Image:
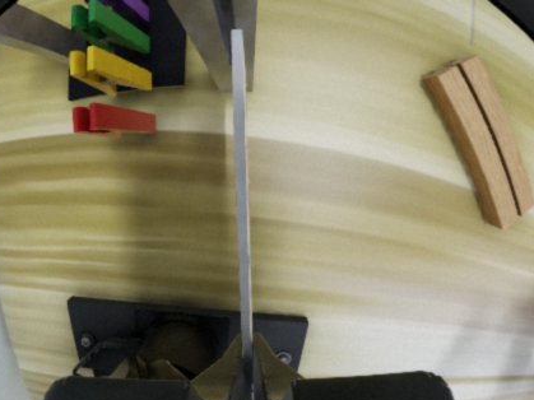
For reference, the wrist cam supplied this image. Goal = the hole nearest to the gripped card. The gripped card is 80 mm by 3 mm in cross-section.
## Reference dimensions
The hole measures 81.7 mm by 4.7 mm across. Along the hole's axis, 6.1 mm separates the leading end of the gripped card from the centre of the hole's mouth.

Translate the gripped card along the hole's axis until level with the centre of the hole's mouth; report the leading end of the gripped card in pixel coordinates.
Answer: (240, 48)
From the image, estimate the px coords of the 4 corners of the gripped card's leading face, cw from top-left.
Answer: (230, 29), (242, 28), (246, 80), (240, 81)
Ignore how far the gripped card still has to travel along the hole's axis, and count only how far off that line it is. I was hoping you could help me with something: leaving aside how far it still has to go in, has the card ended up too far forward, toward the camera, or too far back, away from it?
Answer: back
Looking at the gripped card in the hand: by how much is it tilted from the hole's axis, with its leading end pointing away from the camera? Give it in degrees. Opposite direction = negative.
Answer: -1
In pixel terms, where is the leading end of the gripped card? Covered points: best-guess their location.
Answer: (240, 62)
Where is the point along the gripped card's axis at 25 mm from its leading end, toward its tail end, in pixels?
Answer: (242, 122)
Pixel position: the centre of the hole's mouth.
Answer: (229, 38)
